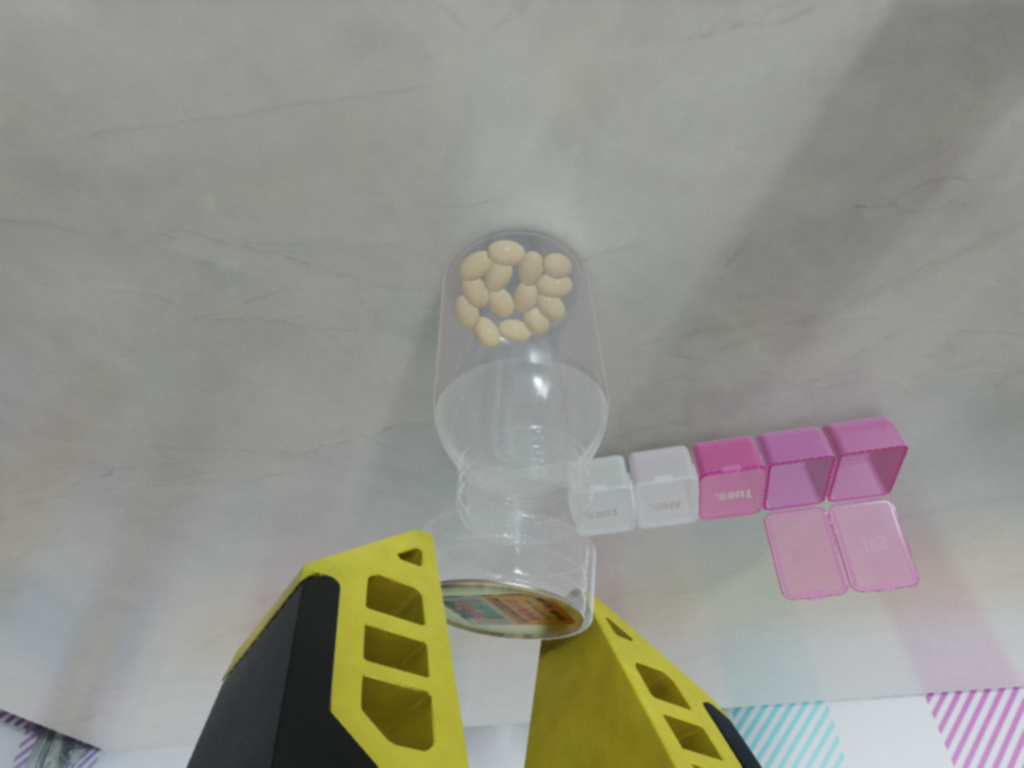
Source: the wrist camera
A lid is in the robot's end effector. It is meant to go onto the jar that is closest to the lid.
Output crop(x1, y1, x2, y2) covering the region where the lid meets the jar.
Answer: crop(370, 320, 650, 600)
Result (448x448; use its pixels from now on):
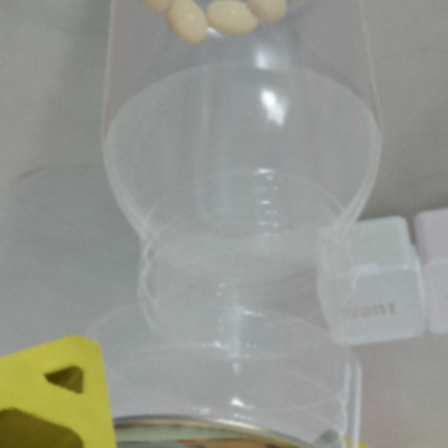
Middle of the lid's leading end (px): (221, 361)
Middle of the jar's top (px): (249, 310)
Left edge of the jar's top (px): (143, 314)
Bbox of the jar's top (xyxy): [143, 251, 355, 362]
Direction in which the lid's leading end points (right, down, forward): [0.12, -0.80, 0.59]
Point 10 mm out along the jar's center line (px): (251, 368)
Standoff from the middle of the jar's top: 1.49 cm
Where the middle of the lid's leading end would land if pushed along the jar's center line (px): (219, 270)
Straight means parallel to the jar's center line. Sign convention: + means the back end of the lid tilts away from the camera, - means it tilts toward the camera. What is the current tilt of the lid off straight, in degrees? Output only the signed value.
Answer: +6
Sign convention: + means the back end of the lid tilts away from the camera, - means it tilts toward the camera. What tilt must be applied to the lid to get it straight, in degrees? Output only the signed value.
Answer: -6
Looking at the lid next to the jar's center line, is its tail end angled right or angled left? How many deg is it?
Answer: Left, 8 degrees
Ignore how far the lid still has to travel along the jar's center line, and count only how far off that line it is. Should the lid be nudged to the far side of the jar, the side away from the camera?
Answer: Yes
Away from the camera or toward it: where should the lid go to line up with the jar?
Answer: Away from it
